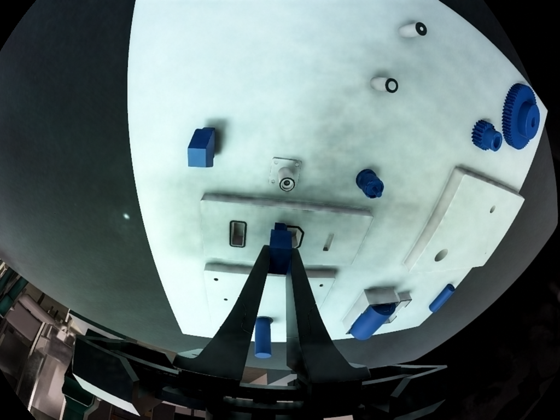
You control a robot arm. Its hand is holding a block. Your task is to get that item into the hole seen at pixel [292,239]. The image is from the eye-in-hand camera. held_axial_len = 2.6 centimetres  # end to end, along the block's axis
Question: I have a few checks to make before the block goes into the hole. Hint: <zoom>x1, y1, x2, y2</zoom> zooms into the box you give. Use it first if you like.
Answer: <zoom>250, 180, 350, 280</zoom>
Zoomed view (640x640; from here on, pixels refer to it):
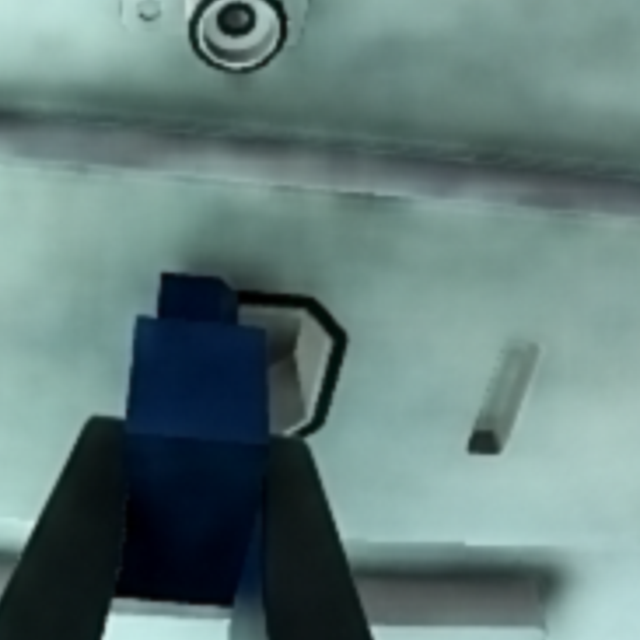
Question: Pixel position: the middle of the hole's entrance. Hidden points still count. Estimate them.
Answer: [271, 378]
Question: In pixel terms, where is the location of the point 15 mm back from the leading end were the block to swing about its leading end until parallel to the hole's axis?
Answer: [201, 442]
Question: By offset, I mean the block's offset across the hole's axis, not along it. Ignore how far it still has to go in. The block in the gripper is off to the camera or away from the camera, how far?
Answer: To the camera, 8.7 mm.
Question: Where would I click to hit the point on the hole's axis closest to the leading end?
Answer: [274, 394]
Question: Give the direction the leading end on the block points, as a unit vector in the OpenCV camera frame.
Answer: [0.02, -0.54, 0.84]
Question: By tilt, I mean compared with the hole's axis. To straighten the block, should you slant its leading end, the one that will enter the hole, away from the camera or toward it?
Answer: toward
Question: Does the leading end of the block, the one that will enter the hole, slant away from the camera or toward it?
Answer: away
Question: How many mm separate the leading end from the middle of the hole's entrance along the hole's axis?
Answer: 2.6 mm
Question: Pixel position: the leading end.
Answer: [192, 341]
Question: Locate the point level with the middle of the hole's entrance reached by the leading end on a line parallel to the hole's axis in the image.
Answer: [191, 325]
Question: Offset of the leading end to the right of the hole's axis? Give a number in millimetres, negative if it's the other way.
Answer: -7.8
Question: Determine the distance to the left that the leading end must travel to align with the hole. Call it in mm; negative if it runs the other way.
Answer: -7.8
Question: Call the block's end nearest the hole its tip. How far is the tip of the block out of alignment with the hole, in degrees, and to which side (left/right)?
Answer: 4.6 degrees, right
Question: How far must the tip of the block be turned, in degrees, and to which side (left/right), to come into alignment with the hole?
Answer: 4.6 degrees, left
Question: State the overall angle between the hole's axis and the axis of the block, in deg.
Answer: 4.9
